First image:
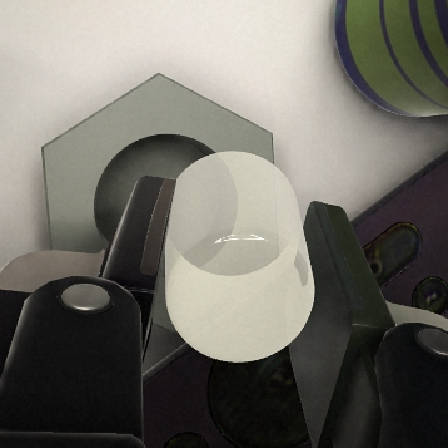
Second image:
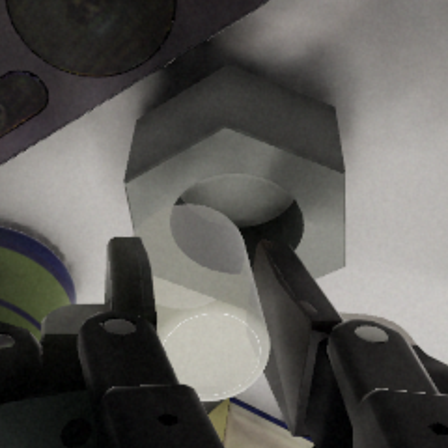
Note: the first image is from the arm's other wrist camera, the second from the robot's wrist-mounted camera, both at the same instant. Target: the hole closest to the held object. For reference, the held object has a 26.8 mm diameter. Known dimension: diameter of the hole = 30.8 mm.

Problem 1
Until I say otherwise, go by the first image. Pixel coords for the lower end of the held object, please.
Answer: x=231, y=215
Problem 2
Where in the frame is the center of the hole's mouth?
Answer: x=168, y=205
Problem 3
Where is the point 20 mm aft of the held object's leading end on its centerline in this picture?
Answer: x=236, y=255
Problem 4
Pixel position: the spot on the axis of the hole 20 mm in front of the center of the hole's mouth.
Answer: x=185, y=218
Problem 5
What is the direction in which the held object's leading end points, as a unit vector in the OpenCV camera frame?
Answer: [-0.10, -0.28, 0.95]
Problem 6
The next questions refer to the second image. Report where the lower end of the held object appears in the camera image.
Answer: x=185, y=257
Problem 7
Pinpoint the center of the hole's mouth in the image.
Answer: x=235, y=226
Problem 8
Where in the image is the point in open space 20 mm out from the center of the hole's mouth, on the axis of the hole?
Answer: x=234, y=287
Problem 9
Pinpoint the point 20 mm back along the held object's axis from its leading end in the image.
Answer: x=198, y=308
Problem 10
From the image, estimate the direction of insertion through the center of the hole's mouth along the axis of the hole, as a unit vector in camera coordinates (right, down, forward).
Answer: [0.16, -0.58, 0.80]
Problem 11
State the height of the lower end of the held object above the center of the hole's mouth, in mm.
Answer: 12.0
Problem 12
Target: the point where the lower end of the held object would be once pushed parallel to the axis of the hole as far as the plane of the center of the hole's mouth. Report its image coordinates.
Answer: x=188, y=222
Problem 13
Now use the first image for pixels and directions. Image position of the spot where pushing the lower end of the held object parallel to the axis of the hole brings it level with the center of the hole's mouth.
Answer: x=218, y=208
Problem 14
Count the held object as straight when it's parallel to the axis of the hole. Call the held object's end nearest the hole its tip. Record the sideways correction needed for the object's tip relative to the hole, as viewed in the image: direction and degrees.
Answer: Left, 12°
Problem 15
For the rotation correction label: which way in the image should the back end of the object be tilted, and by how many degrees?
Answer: Right, 12°
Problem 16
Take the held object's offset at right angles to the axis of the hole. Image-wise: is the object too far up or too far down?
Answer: Too far down
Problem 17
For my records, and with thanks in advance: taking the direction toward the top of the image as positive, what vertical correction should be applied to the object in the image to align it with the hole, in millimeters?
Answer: +0.9 mm
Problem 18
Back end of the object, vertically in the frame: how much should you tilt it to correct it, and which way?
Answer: 12°, up
